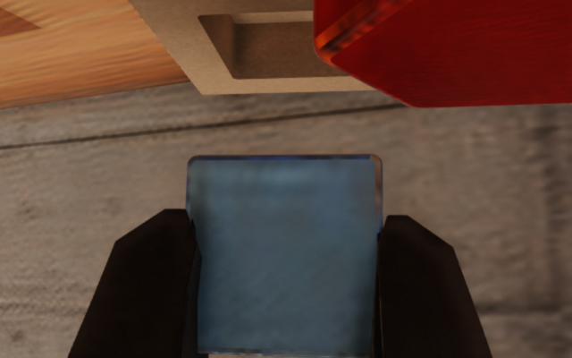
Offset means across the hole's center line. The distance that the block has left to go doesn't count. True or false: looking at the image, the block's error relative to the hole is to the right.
False

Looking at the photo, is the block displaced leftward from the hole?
Yes

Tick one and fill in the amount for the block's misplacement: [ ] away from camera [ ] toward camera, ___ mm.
Toward camera, 12.2 mm

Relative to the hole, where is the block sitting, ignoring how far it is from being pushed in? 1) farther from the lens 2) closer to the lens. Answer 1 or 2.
2
